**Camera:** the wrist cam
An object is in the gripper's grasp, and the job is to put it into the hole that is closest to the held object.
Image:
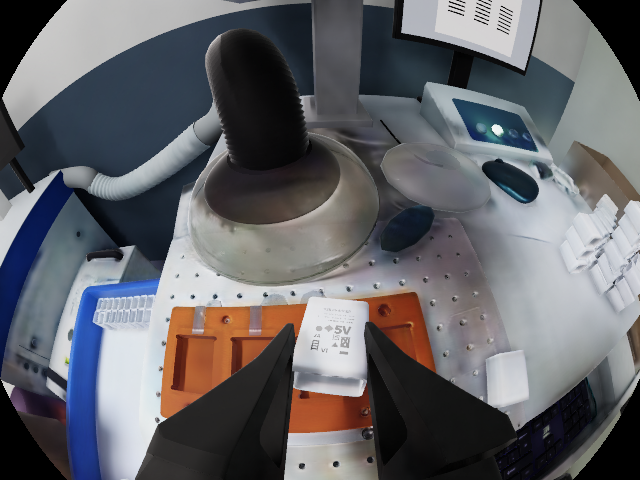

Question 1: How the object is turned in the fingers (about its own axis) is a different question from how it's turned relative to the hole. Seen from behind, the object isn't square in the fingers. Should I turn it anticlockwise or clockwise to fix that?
anticlockwise
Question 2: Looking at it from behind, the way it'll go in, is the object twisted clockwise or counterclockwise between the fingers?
clockwise
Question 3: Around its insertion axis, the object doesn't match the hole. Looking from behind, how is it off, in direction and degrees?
Clockwise by 13°
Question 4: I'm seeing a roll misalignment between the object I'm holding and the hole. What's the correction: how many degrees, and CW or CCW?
13° CCW
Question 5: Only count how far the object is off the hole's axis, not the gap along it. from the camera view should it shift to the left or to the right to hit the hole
to the left
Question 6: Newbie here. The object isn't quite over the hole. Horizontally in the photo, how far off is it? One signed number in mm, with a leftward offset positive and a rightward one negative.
-4.9 mm
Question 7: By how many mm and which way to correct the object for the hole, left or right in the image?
4.9 mm left
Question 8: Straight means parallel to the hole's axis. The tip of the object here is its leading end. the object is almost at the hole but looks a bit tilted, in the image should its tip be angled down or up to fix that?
its tip should be angled up.
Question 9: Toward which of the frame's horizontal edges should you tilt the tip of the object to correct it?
Toward the top edge
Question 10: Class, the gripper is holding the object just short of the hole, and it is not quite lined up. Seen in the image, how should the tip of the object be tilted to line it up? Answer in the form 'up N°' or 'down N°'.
up 19°
